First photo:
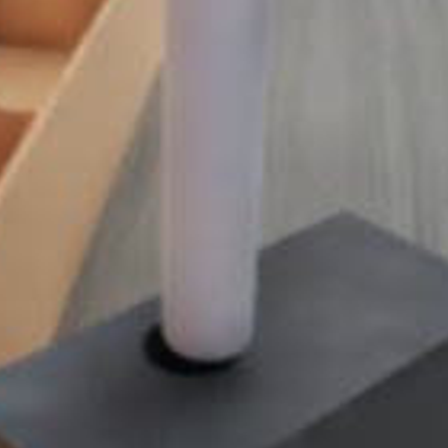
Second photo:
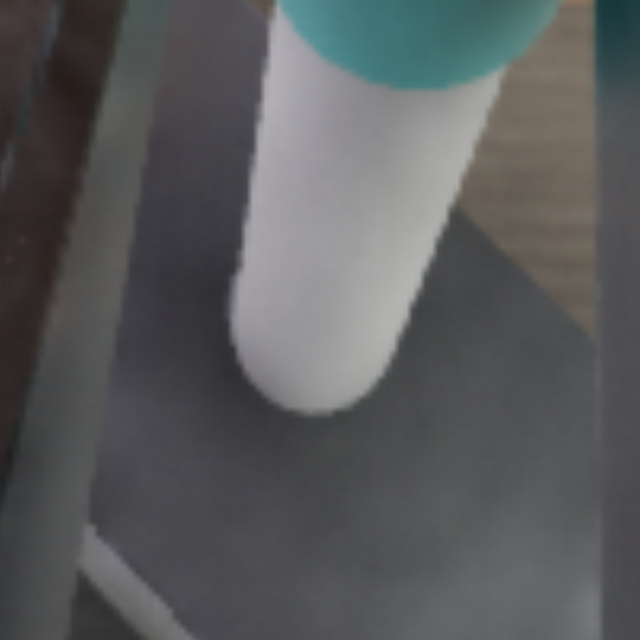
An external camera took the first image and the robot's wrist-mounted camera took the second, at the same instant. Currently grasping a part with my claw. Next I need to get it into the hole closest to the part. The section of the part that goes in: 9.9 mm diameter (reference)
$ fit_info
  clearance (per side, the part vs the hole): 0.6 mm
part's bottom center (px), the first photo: (206, 338)
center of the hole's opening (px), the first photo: (192, 345)
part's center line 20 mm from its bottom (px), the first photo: (212, 177)
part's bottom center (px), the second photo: (314, 328)
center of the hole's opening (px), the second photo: (319, 304)
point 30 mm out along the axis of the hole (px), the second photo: (344, 202)
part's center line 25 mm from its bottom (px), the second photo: (336, 243)
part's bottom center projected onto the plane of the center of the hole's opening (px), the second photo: (313, 332)
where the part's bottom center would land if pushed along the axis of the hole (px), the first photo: (206, 348)
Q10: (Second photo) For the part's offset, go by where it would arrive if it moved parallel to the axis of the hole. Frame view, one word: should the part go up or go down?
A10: up
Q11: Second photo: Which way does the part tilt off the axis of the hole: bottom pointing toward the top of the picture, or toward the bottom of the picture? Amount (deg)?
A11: down, 0.6°
